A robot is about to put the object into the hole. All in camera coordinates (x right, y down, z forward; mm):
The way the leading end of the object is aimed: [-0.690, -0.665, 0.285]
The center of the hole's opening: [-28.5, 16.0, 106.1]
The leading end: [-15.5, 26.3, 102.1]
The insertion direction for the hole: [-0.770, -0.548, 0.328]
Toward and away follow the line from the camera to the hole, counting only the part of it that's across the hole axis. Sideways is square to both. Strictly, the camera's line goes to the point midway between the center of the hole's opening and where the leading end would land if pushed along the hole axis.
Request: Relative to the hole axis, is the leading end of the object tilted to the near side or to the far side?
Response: Near side
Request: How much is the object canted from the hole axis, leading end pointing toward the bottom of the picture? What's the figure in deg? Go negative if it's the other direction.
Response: -7
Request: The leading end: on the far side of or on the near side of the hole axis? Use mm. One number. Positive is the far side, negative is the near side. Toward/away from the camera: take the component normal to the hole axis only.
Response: 2
